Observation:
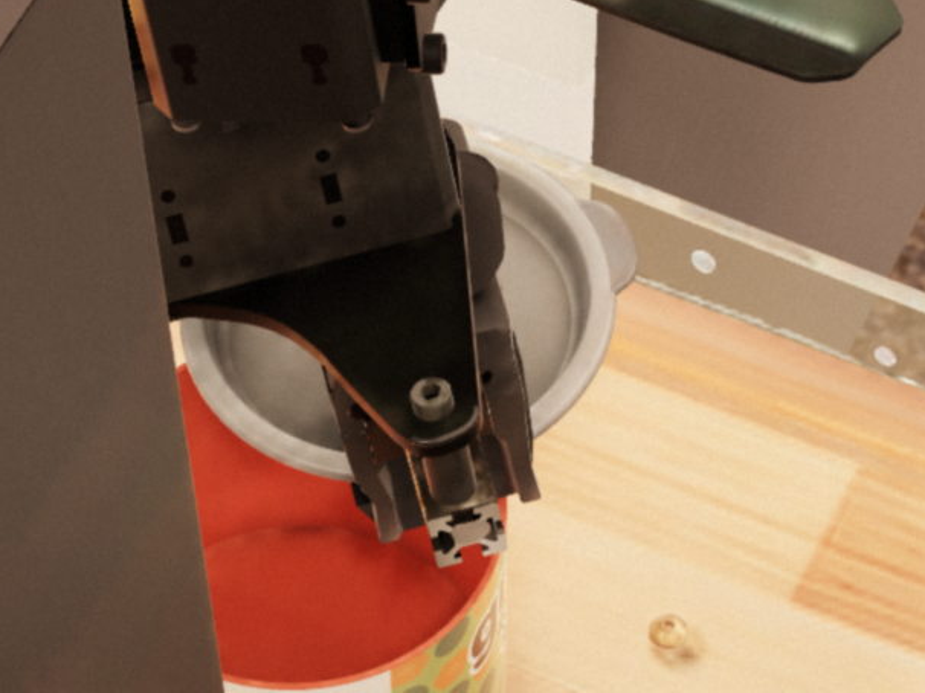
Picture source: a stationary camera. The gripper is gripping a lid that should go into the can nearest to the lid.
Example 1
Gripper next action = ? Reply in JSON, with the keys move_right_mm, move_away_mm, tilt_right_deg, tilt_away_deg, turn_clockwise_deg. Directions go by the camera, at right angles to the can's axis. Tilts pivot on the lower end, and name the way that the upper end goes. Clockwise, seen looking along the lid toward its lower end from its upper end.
{"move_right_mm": -16.7, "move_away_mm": -28.1, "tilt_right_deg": 4, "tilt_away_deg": -2, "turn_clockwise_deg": 0}
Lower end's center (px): [399, 326]
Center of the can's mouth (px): [295, 506]
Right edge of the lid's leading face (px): [582, 312]
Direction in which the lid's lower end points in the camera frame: [0.08, 0.62, 0.78]
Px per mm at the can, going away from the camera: 5.6
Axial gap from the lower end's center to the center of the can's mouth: 0.64 cm
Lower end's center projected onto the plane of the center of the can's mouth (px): [400, 350]
